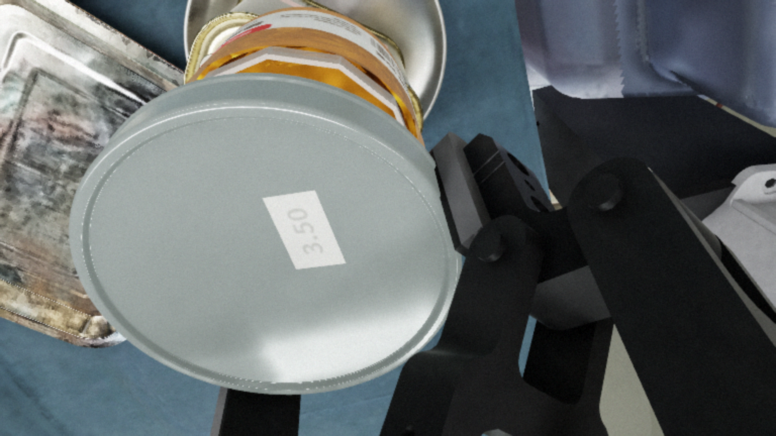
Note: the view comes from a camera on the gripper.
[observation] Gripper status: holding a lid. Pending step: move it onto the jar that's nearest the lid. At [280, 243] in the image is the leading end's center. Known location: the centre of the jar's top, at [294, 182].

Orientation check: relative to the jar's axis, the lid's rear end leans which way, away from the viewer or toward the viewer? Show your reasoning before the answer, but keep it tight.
Leading end at [280, 243]
10 mm back along its center line: [273, 271]
If it were straight, that would be at [275, 268]
The difference has a component of 3.7 px away from the viewer
At about 3.59 px/mm, that's 3.7 / 3.59 = 1.0 mm
Its rear end leans asin(1.0 / 10) = 6° that way, so its leading end points toward the viewer
Final answer: away
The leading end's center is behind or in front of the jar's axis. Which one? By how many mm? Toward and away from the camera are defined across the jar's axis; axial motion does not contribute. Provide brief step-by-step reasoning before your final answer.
Leading end at [280, 243], jar at [294, 182]
Gap along the axis ≈ 39.4 mm
Pushed straight on, it lands at [295, 172]
Its miss has a component of 9.2 px toward the viewer
Scale that way ≈ 2.91 px/mm
Offset = 9.2 / 2.91 = 3.2 mm
Final answer: in front, 3.2 mm
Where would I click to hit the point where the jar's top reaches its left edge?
[164, 154]
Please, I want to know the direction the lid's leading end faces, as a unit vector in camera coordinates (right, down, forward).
[-0.02, -0.59, 0.81]
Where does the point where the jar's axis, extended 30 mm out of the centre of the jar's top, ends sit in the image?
[284, 234]
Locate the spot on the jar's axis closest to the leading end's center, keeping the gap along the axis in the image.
[279, 254]
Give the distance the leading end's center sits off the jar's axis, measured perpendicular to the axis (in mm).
3.2 mm
